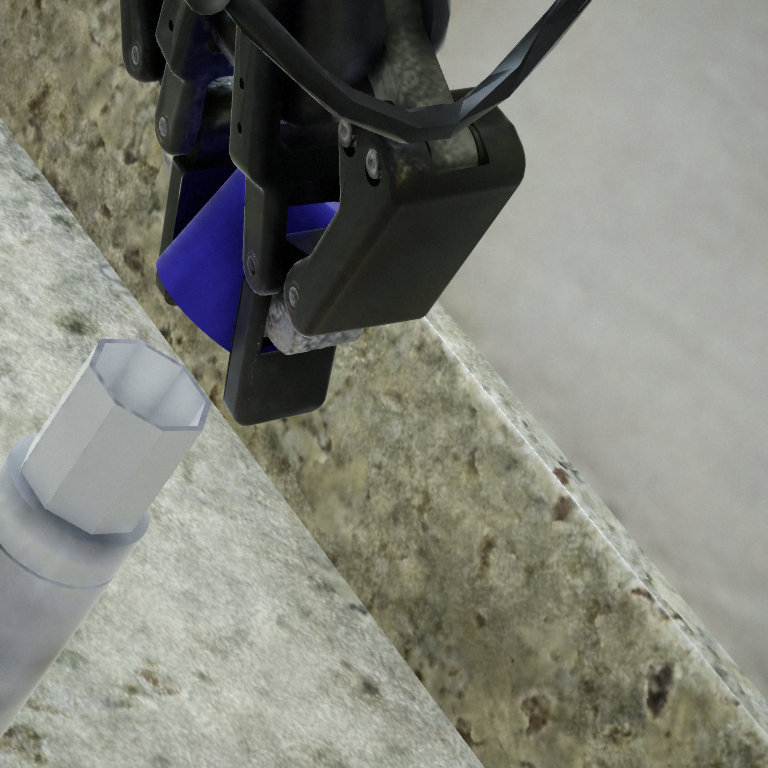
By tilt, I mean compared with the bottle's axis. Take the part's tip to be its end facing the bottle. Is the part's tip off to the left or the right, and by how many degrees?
The left, 7.1°

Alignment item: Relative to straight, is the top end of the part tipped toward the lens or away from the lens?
The top end is tipped 10.4° away from the lens.

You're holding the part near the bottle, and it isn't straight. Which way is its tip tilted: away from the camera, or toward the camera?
toward

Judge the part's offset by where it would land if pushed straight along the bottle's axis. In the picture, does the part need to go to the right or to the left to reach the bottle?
It needs to go to the left.

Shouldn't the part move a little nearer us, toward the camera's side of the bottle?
Yes

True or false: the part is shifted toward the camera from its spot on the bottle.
False

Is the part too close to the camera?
No.
